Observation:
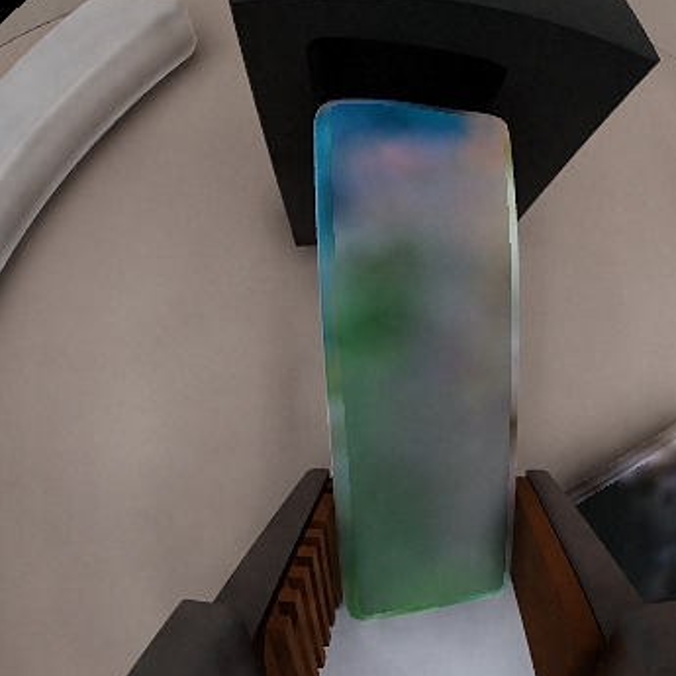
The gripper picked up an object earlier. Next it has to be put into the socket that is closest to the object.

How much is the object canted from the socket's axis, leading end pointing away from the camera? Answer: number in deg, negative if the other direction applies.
-9
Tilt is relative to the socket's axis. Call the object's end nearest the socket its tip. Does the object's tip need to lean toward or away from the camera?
It needs to lean away from the camera.
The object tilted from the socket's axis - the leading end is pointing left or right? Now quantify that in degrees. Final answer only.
left, 1°
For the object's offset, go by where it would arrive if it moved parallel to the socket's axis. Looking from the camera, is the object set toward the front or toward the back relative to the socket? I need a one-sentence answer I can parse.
It is set toward the back.
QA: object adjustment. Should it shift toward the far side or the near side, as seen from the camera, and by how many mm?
Near side, 5.0 mm
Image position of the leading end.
(408, 131)
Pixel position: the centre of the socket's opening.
(403, 91)
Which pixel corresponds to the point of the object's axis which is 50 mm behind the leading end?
(421, 413)
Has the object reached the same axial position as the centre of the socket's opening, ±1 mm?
no
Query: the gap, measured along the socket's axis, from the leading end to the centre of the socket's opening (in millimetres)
5.8 mm
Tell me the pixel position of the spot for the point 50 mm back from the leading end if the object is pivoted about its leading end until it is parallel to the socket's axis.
(416, 416)
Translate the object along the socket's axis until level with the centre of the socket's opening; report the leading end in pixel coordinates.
(407, 109)
